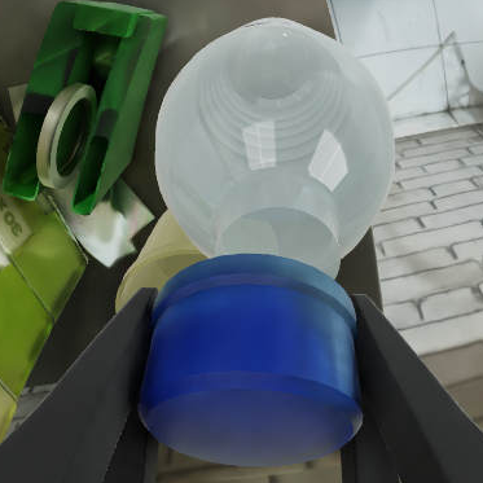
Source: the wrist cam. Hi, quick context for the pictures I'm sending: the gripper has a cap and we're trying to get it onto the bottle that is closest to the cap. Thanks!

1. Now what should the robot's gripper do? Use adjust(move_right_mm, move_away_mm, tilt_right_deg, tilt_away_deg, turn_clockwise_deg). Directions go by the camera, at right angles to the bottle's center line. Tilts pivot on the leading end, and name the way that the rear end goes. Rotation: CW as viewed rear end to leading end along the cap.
adjust(4.3, -1.5, 1, -8, 0)
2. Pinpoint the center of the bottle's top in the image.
[277, 263]
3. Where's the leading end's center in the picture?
[254, 328]
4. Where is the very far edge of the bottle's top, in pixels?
[276, 310]
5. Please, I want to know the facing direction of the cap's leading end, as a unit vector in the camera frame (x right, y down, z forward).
[-0.01, -0.75, 0.66]
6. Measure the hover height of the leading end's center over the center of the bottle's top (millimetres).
17.4
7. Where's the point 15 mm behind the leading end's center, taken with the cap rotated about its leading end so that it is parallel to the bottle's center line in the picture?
[251, 399]
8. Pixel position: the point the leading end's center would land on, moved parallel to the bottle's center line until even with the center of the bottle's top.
[256, 268]
